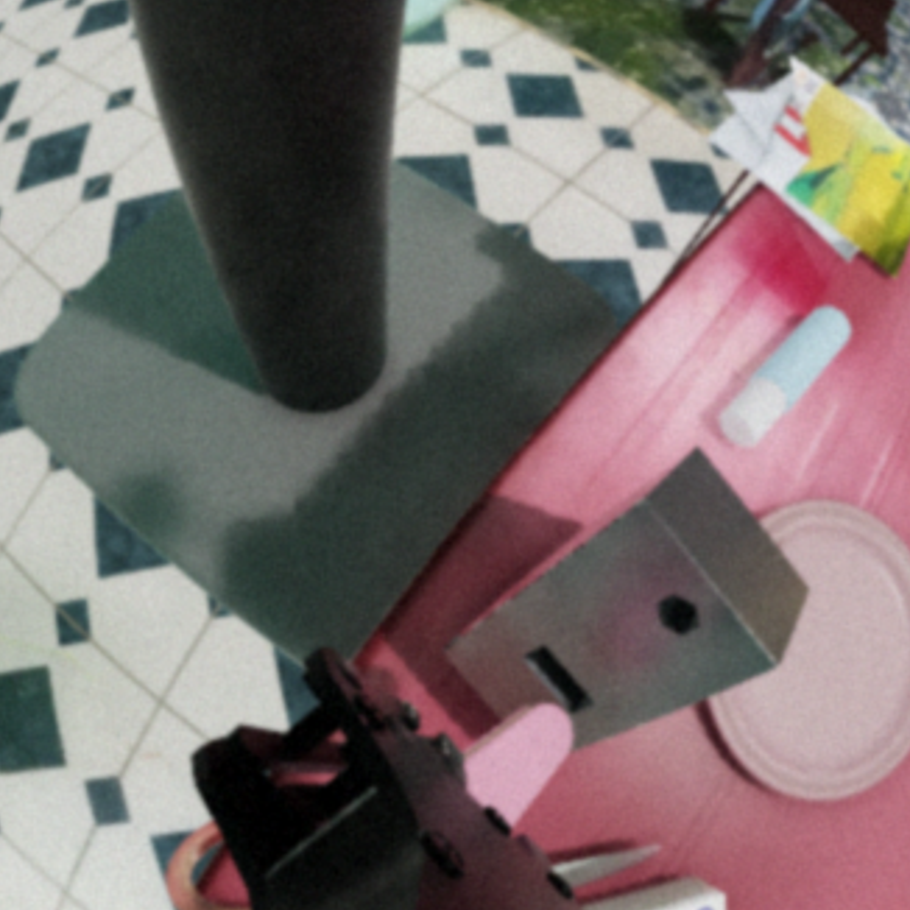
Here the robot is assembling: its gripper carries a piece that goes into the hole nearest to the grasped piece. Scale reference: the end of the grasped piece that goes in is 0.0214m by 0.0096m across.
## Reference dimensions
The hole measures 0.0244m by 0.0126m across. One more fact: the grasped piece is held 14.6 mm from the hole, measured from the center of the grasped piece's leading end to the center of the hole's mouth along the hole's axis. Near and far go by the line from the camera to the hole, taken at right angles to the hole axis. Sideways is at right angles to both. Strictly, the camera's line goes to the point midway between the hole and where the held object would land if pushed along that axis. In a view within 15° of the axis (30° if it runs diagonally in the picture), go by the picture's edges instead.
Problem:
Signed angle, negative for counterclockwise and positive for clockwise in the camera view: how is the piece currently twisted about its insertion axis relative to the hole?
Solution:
9°

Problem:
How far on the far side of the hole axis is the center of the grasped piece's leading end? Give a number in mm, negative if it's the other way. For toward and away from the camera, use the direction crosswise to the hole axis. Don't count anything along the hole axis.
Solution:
-4.7

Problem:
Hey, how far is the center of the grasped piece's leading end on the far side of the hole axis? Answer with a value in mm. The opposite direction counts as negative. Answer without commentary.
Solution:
-4.7

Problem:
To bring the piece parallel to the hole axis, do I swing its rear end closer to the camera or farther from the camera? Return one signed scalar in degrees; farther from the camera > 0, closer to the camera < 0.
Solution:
1

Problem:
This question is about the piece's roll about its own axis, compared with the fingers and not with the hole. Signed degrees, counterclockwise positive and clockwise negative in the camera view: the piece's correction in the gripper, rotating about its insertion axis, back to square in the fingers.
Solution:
10°

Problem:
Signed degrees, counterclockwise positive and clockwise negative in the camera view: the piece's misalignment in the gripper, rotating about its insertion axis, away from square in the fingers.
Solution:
-10°

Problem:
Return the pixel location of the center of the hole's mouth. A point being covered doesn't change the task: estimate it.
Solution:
(558, 680)

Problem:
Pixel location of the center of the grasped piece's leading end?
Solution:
(557, 717)

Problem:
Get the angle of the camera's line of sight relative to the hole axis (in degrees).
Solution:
51 degrees
